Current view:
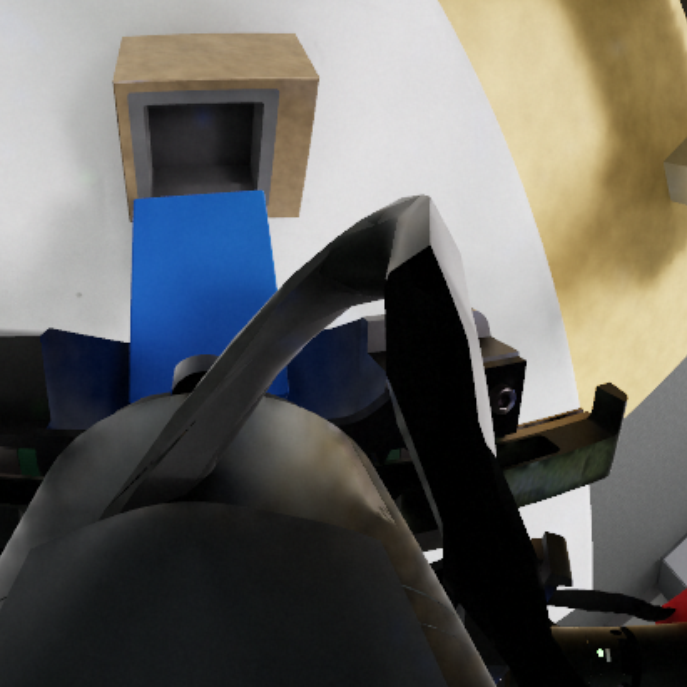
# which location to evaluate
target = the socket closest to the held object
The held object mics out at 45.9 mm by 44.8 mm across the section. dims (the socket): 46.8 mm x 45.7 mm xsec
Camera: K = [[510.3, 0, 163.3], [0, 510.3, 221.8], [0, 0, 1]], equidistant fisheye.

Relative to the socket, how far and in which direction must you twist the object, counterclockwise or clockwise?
Twist it 4° clockwise.

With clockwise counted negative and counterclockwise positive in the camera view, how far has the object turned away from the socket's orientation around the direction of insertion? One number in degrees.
+4°

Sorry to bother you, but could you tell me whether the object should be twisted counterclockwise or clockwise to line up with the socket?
Clockwise

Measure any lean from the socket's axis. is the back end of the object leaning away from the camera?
yes

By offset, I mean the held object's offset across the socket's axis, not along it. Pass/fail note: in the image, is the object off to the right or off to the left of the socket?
Off to the left

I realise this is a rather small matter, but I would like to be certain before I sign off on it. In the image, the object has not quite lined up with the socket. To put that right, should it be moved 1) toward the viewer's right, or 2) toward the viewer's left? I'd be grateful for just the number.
1

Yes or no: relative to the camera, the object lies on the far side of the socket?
Yes

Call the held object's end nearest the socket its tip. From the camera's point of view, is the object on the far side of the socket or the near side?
The far side

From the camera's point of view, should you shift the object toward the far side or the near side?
The near side
